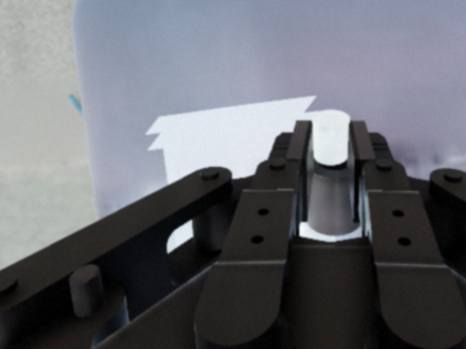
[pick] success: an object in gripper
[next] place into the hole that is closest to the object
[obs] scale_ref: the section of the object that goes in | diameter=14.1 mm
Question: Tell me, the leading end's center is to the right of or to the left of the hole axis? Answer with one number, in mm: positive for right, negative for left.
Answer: -1.6
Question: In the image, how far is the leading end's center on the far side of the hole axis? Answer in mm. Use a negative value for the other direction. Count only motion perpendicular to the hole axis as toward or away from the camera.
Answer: -8.2
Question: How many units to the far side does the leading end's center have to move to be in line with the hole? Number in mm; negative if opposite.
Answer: 8.2
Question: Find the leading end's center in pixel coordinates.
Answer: (330, 156)
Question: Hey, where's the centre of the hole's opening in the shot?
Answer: (334, 160)
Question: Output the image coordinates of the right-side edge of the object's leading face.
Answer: (348, 156)
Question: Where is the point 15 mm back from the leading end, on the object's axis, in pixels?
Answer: (330, 123)
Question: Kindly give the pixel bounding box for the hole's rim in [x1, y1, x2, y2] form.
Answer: [316, 151, 352, 170]
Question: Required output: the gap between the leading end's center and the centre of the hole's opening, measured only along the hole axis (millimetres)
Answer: 6.6 mm
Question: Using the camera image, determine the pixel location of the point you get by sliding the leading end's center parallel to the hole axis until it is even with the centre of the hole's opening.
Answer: (330, 170)
